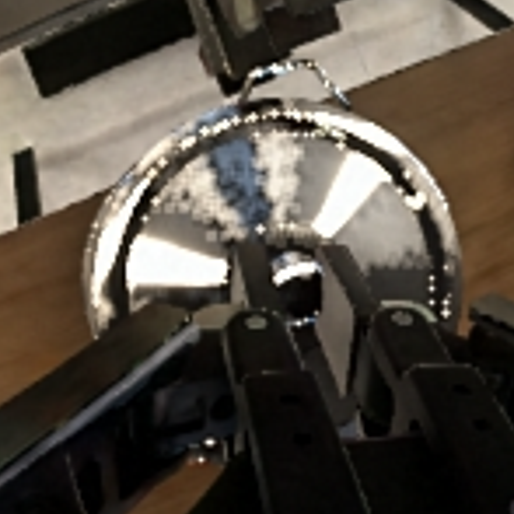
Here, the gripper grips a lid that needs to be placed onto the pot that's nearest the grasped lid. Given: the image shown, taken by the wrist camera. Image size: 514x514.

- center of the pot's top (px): (238, 282)
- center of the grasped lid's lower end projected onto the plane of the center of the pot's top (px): (262, 258)
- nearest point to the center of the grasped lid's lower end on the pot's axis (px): (255, 316)
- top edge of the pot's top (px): (241, 123)
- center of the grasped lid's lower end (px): (285, 287)
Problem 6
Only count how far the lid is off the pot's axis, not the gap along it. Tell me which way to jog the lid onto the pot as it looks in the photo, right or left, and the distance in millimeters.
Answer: Left, 7.5 millimeters
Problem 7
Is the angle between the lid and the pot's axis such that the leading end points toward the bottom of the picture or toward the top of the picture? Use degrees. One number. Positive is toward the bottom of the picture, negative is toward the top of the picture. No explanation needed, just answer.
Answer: 11
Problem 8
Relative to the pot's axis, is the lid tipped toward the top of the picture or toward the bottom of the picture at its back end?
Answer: up
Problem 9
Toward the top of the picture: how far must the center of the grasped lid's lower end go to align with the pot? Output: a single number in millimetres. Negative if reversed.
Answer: -7.6
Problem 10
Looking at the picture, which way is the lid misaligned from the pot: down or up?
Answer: Up
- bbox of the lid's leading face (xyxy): [93, 99, 460, 471]
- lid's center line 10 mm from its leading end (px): (292, 289)
